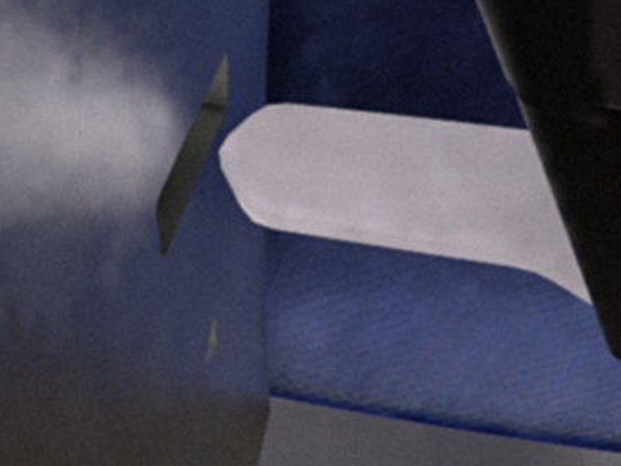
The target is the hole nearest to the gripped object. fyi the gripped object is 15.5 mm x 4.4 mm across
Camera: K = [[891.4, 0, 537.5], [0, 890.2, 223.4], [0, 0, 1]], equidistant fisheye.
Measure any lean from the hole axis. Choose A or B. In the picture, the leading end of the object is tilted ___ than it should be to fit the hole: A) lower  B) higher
A
